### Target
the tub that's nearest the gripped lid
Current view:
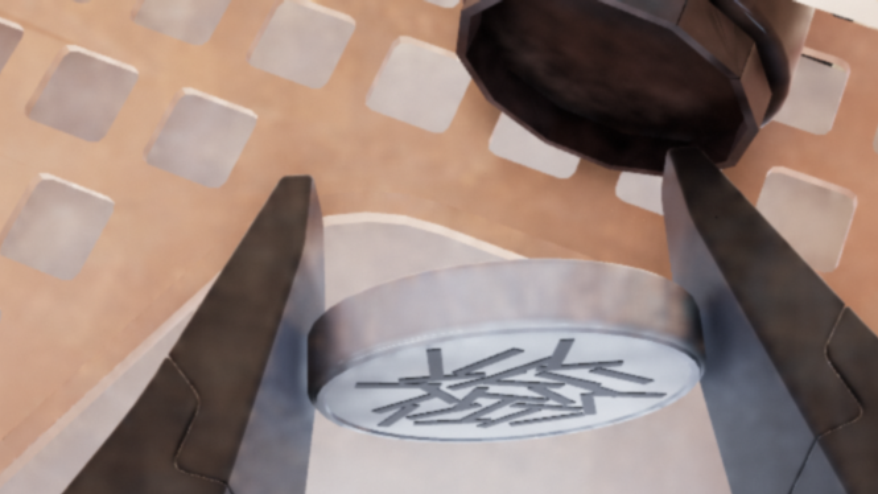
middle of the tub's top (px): [601, 91]
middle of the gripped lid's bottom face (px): [503, 331]
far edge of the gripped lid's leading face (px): [484, 387]
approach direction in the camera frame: [0.37, -0.87, 0.33]
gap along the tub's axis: 35 mm
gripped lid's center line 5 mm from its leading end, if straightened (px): [488, 366]
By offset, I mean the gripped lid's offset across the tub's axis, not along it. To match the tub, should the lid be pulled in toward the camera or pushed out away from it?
Pulled in
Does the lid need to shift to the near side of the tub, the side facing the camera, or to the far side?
near
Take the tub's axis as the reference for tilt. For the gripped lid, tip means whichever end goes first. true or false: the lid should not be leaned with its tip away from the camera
true
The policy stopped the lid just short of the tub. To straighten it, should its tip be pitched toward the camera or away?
Its tip should be pitched toward the camera.
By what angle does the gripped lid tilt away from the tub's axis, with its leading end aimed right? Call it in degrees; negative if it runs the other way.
-25.5
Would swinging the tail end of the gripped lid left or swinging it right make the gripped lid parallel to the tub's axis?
left
